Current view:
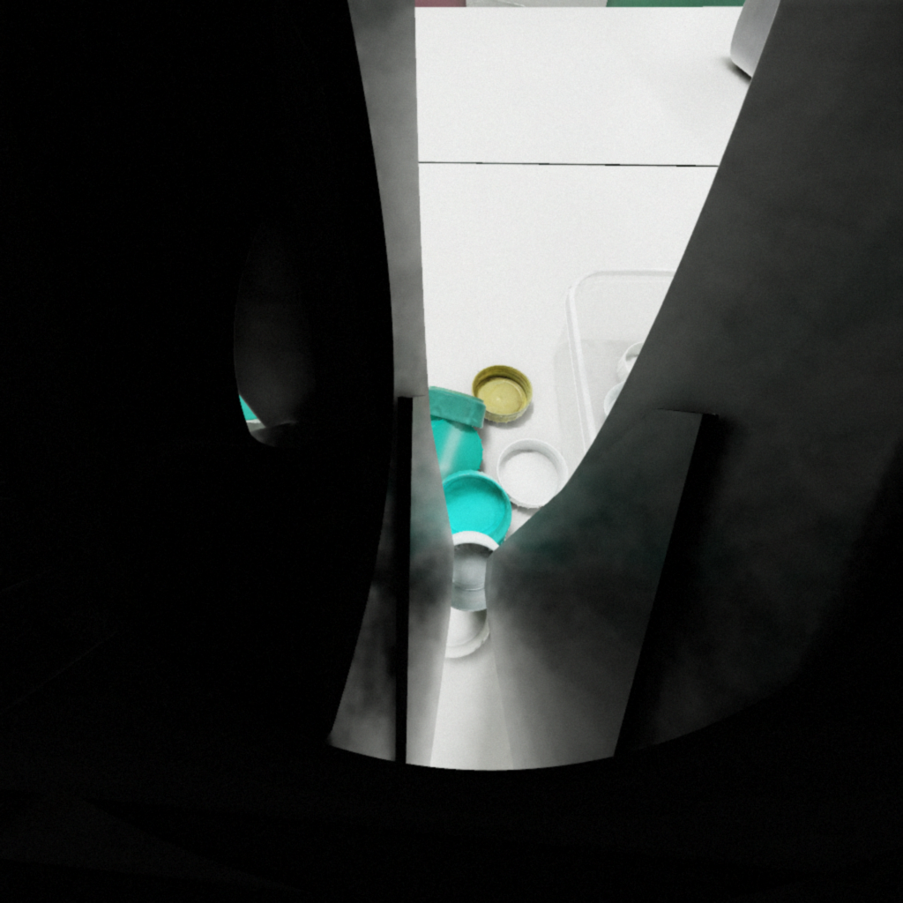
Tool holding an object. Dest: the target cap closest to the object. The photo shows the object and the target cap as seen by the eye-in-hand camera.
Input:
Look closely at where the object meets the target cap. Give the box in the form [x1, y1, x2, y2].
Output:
[380, 420, 590, 630]
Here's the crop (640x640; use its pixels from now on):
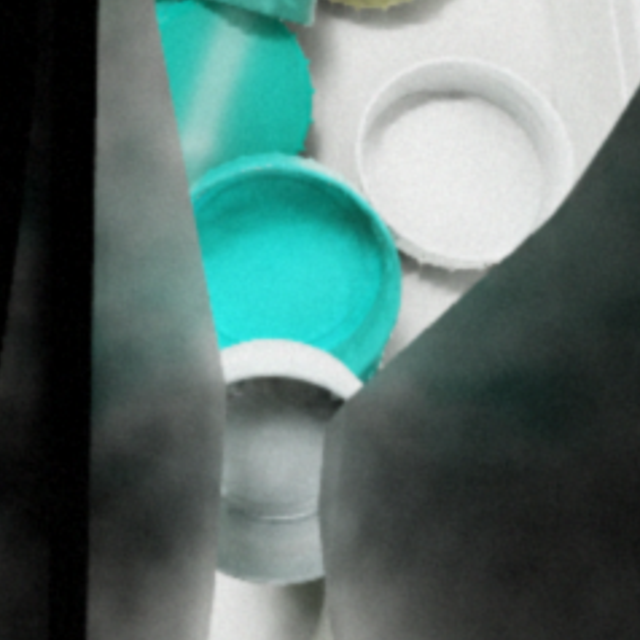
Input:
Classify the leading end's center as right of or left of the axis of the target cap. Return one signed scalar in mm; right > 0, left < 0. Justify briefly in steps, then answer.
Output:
Leading end at (273, 429), target cap at (272, 290)
Gap along the axis ≈ 29.5 mm
Pushed straight in, it lands at (273, 319)
Its miss has a component of 0.7 px right
Scale that way ≈ 6.29 px/mm
Offset = 0.7 / 6.29 = 0.1 mm
So: 0.1
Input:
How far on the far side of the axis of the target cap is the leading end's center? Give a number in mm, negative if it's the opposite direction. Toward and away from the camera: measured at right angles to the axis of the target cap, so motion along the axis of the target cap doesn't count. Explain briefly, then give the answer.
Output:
Leading end at (273, 429), target cap at (272, 290)
Gap along the axis ≈ 29.5 mm
Pushed straight in, it lands at (273, 319)
Its miss has a component of 29.1 px away from the camera
Scale that way ≈ 5.81 px/mm
Offset = 29.1 / 5.81 = 5.0 mm
So: 5.0
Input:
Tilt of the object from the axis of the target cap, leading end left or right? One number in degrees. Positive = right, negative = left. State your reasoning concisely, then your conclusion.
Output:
Leading end at (273, 429)
10 mm back along its center line: (272, 480)
If it were straight, that would be at (273, 481)
The difference has a component of 0.4 px left
At about 8.76 px/mm, that's 0.4 / 8.76 = 0.0 mm
Its tail end leans asin(0.0 / 10) = 0° that way
So: 0
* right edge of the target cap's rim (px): (398, 292)
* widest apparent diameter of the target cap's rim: 244 px
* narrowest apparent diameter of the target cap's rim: 226 px
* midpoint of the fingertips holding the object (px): (276, 459)
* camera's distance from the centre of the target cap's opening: 13.8 cm
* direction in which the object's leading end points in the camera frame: [0.07, -0.21, 0.98]
